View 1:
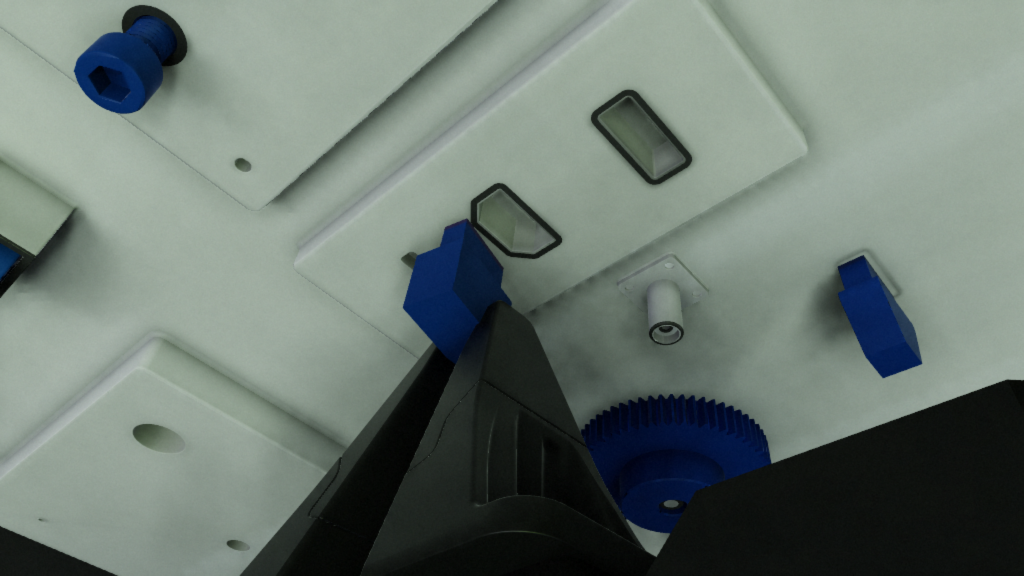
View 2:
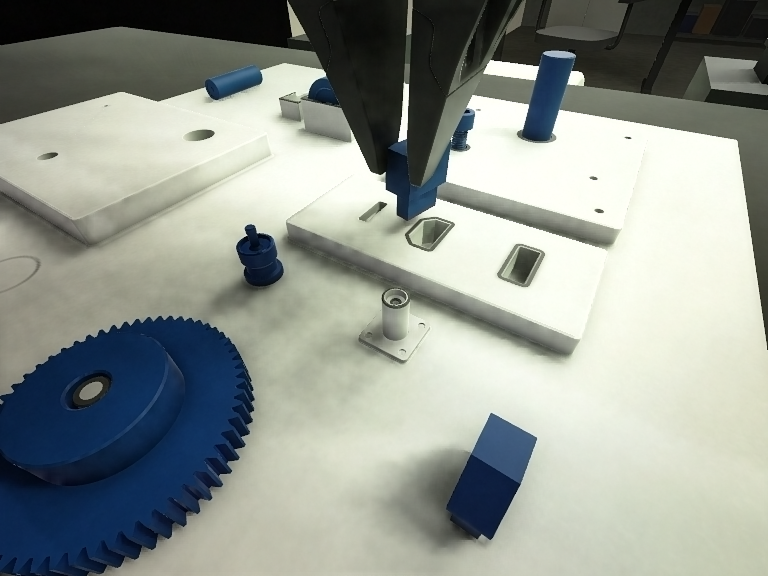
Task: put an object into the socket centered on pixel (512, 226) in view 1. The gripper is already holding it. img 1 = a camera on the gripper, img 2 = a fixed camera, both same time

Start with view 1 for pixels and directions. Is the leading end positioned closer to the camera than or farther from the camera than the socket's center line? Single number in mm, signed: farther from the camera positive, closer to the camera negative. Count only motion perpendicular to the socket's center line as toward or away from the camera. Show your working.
View 1: leading end at (471, 249), socket at (512, 226)
View 2: leading end at (414, 209), socket at (428, 232)
Let g be the gap along the axis, d the offset away from view 1's camera, and s the offset to the right in view 1
s ≈ -8.6 mm
In view 1 it looks 6.7 mm out along the axis: 0.64 g + 0.77 d + 0.03 s = 6.7
In view 2 it looks 8.7 mm out along the axis: 0.82 g - 0.14 d - 0.56 s = 8.7
Solving: g = 5.5 mm, d = 4.5 mm
=> 4.5
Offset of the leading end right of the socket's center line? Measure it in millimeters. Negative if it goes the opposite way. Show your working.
Leading end at (471, 249), socket at (512, 226)
Gap along the axis ≈ 5.5 mm
Pushed straight in, it lands at (474, 234)
Its miss has a component of 36.8 px left
Scale that way ≈ 4.25 px/mm
Offset = 36.8 / 4.25 = 8.7 mm
=> -8.7
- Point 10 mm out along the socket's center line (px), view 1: (508, 254)
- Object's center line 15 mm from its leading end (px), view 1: (462, 294)
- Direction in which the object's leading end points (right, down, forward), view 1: [0.09, -0.69, 0.72]
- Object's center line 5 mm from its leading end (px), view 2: (415, 197)
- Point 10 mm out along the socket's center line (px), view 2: (430, 210)
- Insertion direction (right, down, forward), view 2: [0.01, 0.72, 0.70]
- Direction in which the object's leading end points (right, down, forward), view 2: [0.00, 0.72, 0.70]
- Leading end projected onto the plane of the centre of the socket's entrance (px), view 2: (413, 220)
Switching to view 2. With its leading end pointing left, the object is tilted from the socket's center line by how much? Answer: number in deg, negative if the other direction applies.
1
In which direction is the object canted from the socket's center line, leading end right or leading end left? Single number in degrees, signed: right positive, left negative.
-1
